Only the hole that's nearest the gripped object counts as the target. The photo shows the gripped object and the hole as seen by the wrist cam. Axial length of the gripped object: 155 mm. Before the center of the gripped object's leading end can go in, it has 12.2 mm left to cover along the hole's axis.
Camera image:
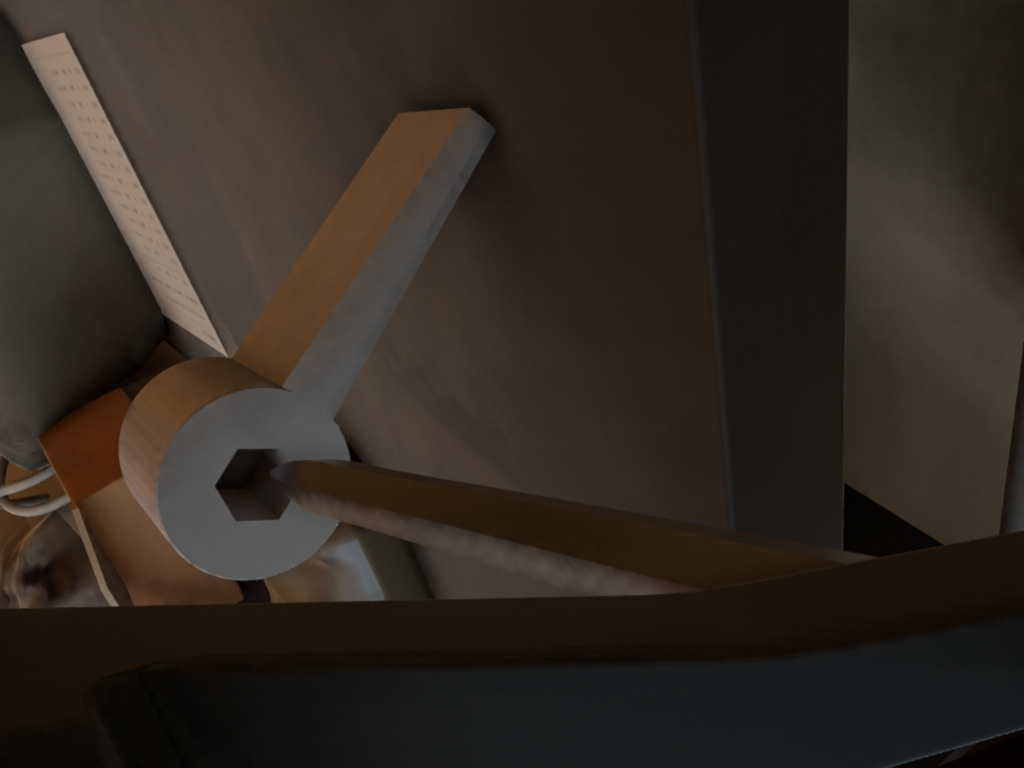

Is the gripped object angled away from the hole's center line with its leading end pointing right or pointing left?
Left

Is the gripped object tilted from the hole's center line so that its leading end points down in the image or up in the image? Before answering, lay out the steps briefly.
Leading end at (274,473)
50 mm back along its center line: (423,508)
If it were straight, that would be at (406,578)
The difference has a component of 64.0 px up in the image
At about 8.06 px/mm, that's 64.0 / 8.06 = 7.9 mm
Its tail end leans asin(7.9 / 50) = 9° that way, so its leading end points down in the image
So: Down

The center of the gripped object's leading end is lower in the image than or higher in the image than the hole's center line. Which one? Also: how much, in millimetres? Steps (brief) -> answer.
Leading end at (274,473), hole at (258,484)
Gap along the axis ≈ 12.2 mm
Pushed straight in, it lands at (251,455)
Its miss has a component of 30.3 px up in the image
Scale that way ≈ 5.8 px/mm
Offset = 30.3 / 5.8 = 5.2 mm
So: Higher, 5.2 mm
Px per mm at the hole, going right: 5.9
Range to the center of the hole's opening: 19.0 cm
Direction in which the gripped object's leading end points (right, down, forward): [-0.53, -0.01, 0.84]
